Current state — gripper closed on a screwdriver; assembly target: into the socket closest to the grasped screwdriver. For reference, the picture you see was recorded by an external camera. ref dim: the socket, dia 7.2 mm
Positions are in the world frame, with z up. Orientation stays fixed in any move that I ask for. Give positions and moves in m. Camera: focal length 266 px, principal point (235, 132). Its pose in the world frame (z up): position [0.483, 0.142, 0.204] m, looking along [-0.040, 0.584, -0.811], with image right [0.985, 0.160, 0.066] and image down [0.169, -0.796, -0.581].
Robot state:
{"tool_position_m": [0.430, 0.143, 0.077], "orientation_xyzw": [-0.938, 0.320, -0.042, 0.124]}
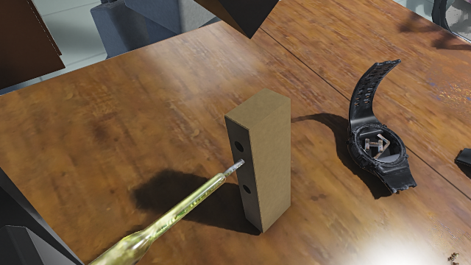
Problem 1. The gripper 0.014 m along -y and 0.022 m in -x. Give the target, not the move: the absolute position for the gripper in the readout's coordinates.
[0.408, 0.129, 0.077]
